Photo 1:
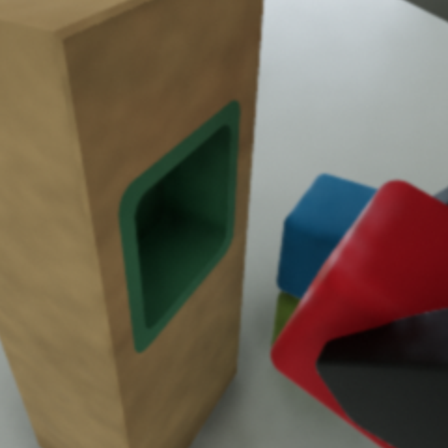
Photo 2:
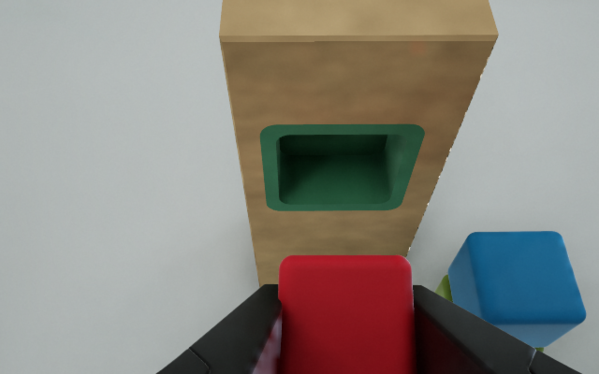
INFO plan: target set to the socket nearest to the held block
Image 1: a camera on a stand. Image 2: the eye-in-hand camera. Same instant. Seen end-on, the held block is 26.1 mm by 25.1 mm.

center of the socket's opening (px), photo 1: [189, 226]
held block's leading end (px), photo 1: [325, 267]
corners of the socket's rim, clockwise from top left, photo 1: [133, 202], [231, 118], [226, 241], [146, 335]
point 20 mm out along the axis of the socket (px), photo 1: [295, 269]
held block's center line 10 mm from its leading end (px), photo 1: [386, 307]
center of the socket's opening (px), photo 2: [337, 172]
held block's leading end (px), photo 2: [341, 261]
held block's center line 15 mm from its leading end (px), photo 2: [343, 336]
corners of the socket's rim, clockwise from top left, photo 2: [275, 134], [409, 134], [388, 203], [279, 204]
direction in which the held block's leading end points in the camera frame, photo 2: [0.00, -0.96, 0.26]
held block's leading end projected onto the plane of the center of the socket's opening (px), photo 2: [336, 164]
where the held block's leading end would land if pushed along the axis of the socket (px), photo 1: [187, 213]

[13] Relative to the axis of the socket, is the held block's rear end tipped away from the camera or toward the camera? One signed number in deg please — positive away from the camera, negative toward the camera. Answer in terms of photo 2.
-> 17

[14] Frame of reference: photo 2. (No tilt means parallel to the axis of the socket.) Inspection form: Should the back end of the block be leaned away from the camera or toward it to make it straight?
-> The back end should be leaned 17° toward the camera.

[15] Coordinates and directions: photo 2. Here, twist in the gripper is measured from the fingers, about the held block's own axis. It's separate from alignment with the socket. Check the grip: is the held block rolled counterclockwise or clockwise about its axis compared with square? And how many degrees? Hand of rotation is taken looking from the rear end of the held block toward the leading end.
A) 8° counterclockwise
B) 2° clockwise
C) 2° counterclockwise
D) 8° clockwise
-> C

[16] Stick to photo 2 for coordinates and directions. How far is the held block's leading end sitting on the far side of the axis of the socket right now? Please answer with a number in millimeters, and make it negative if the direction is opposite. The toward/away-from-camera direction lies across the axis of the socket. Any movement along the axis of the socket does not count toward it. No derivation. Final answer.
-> -3

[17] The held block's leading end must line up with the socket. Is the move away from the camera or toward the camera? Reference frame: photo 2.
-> away

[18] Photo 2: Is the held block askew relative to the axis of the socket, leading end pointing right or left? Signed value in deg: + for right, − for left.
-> 2

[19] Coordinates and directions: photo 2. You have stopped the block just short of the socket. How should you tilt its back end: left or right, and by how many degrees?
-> Right, 2°

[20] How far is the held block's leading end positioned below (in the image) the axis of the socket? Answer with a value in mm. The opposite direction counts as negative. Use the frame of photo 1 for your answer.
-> -2

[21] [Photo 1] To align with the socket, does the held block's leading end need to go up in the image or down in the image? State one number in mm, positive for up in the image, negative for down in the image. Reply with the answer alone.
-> -2
